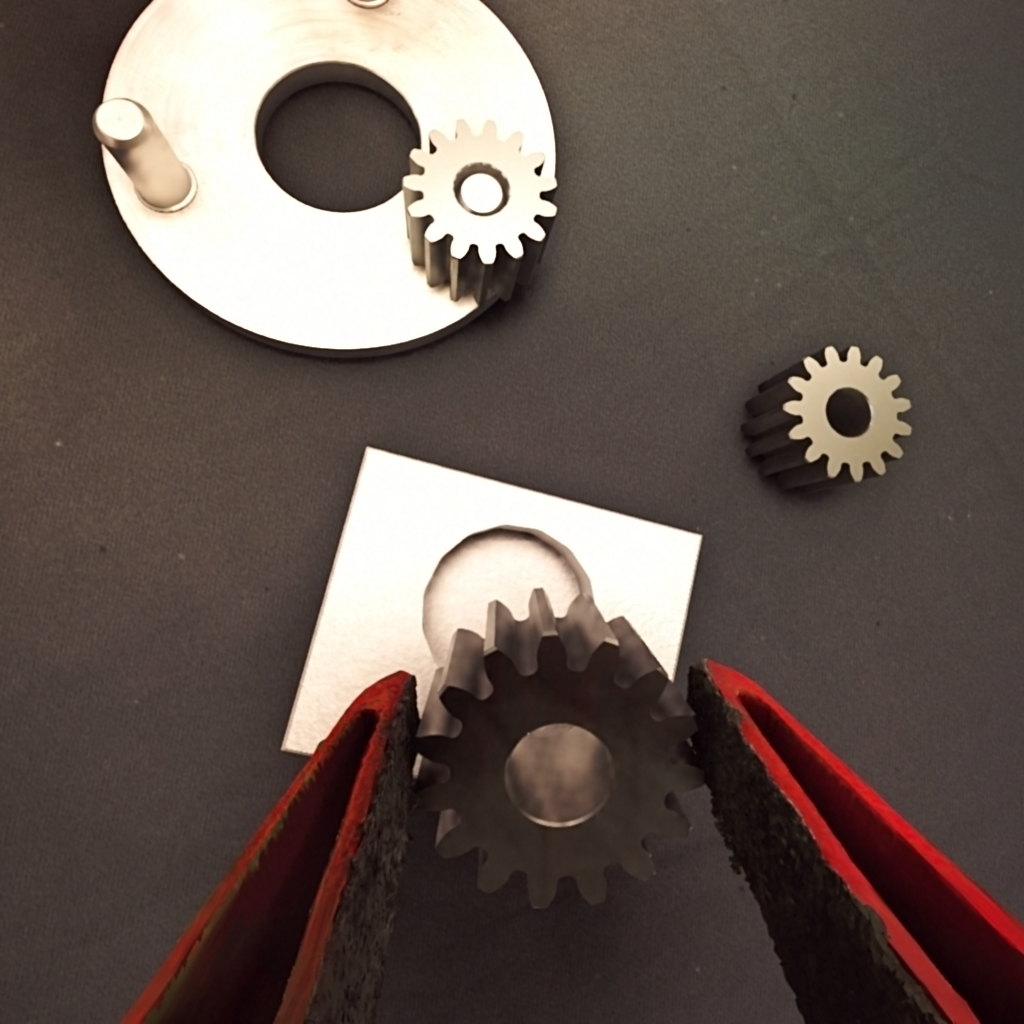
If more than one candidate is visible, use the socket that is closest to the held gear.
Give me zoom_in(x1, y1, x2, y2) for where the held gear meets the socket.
zoom_in(270, 510, 700, 940)
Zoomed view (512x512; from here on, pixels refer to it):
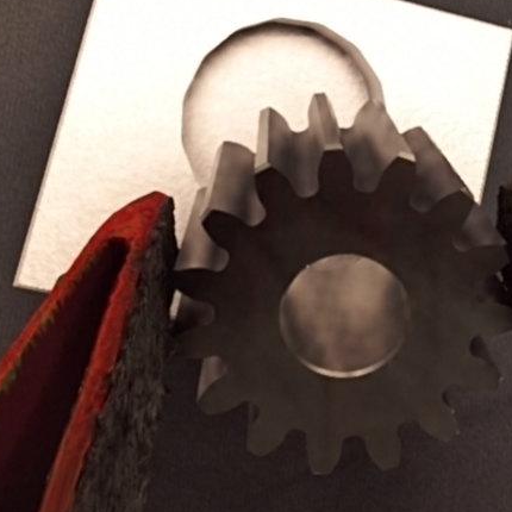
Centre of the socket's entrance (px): (286, 121)
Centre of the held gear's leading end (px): (328, 223)
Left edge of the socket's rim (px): (179, 122)
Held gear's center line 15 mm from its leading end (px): (337, 272)
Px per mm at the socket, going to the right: 4.6
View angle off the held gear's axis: 25°
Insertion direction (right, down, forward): [-0.13, 0.10, 0.99]
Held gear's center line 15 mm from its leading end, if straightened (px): (349, 248)
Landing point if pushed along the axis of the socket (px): (294, 183)
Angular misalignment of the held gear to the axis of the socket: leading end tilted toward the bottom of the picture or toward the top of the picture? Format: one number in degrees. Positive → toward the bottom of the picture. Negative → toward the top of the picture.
-13
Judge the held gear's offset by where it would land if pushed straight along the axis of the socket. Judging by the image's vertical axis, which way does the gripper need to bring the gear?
Up
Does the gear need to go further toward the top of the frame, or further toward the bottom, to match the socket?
Further toward the top
